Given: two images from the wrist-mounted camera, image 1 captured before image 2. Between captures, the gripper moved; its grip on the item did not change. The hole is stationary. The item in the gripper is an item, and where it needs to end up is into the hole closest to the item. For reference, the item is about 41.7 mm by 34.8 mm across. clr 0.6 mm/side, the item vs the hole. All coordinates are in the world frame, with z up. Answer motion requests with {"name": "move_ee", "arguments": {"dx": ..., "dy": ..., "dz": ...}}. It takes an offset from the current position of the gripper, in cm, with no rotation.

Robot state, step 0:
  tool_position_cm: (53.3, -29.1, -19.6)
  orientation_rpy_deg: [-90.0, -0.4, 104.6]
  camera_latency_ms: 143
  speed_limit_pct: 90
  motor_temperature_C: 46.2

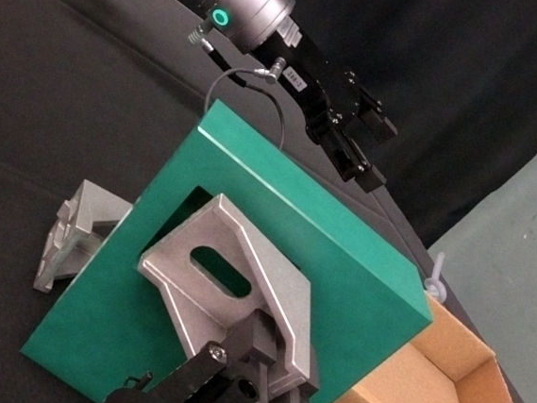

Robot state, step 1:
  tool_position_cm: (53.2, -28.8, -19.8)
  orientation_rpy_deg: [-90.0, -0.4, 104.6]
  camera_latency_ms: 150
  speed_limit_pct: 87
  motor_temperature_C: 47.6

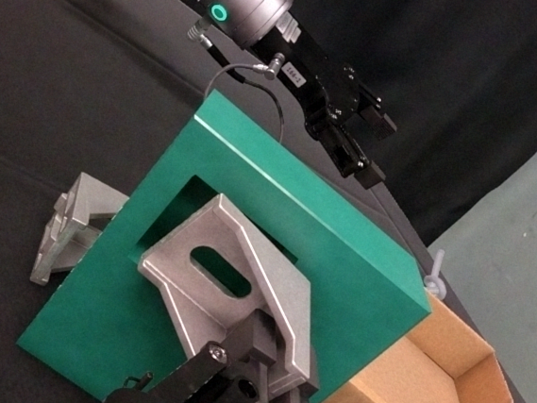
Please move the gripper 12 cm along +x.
{"name": "move_ee", "arguments": {"dx": 12.0, "dy": 0.0, "dz": 0.0}}
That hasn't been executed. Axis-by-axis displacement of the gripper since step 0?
(-0.1, 0.3, -0.2)
